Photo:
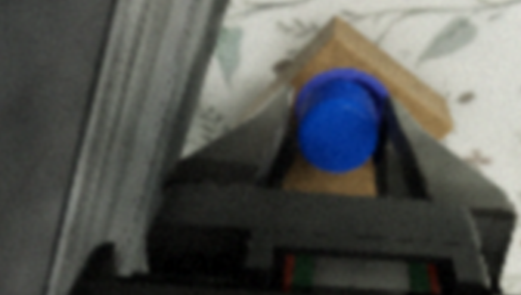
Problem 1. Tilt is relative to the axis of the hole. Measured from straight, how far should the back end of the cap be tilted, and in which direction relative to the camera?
6.4°, away from the camera

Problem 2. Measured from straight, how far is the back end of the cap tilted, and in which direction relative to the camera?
6.4°, toward the camera

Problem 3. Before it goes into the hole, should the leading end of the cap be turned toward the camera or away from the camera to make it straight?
toward

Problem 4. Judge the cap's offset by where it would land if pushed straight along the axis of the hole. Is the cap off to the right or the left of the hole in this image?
The left

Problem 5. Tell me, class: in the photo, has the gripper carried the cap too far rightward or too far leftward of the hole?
It has carried it too far leftward.

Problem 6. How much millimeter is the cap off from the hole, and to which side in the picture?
2.5 mm to the left
